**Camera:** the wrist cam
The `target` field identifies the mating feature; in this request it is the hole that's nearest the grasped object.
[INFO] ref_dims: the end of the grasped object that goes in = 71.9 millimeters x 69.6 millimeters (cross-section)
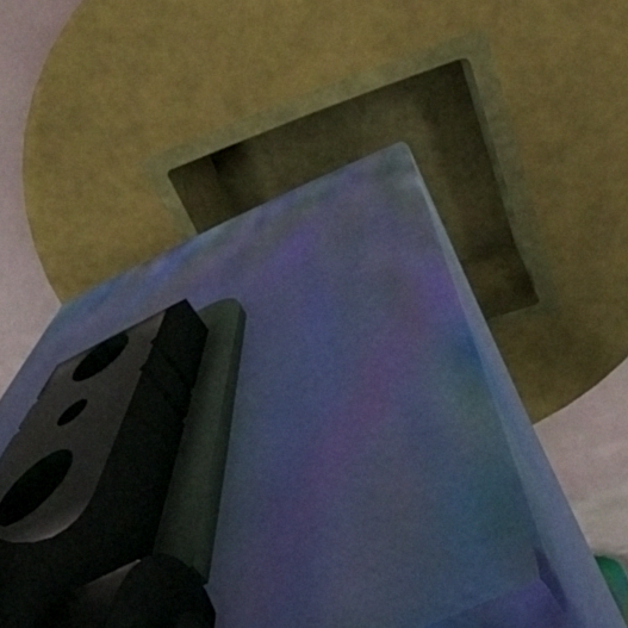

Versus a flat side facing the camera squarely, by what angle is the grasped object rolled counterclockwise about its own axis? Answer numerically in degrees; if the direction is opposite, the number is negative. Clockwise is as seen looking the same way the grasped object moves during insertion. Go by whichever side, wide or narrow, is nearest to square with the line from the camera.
27
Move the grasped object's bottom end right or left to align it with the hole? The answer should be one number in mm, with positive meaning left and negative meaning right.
-10.7
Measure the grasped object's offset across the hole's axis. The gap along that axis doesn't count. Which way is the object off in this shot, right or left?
It's off to the left.
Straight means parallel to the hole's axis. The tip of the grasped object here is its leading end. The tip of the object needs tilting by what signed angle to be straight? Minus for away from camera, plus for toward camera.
+8°
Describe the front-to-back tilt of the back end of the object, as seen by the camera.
Leaning toward the camera
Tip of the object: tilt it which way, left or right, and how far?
3° to the right
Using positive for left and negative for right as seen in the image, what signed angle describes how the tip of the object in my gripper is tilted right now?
3°
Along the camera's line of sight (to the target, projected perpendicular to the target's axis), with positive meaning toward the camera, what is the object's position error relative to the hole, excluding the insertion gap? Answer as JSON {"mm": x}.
{"mm": -6.6}
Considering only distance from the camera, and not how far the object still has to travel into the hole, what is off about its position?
It is too far from the camera
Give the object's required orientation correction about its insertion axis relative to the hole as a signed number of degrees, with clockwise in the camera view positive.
4°
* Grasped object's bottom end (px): [304, 365]
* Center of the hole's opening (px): [359, 243]
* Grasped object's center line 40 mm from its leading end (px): [299, 557]
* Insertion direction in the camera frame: [0.02, -0.46, 0.89]
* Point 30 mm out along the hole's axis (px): [360, 329]
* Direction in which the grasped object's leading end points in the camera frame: [-0.04, -0.33, 0.94]
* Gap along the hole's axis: 33.6 mm
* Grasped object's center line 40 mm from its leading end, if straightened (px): [281, 582]
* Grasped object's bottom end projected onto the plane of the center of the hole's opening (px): [314, 263]
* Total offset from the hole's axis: 12.6 mm
